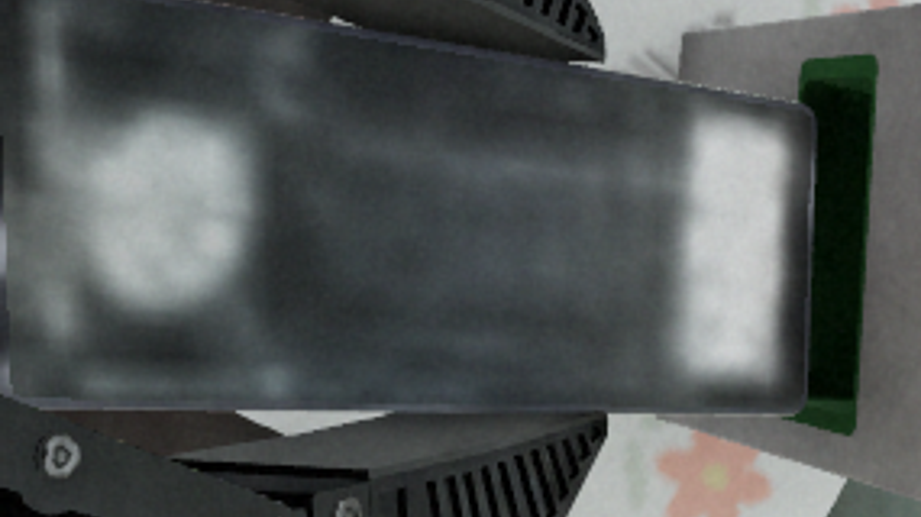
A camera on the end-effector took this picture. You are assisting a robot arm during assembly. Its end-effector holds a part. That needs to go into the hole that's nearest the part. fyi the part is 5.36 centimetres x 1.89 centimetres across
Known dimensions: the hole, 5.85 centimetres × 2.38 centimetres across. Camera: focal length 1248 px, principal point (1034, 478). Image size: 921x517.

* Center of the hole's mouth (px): (827, 245)
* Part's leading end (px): (794, 261)
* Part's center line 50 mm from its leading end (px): (499, 235)
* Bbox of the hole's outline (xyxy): [779, 76, 870, 414]
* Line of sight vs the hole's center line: 55 deg
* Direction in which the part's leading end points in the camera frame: [0.80, -0.02, 0.59]
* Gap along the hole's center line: 0.004 m
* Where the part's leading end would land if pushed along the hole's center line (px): (814, 263)
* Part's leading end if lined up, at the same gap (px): (807, 242)
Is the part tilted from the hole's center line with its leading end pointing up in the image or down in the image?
Up
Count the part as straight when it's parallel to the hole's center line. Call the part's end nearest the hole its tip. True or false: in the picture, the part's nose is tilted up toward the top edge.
True
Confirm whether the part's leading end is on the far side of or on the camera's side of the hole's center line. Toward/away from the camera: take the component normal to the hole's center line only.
Far side
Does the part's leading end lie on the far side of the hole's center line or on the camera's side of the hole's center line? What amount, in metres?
Far side, 0.003 m
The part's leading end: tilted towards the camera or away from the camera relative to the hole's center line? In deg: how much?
Towards, 8 deg
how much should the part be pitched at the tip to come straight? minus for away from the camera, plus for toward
-8°
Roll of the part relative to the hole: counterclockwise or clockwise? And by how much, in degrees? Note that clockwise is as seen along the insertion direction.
Counterclockwise, 1 deg
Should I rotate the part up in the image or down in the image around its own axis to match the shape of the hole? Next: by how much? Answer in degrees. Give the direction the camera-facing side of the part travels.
Down, 1 deg
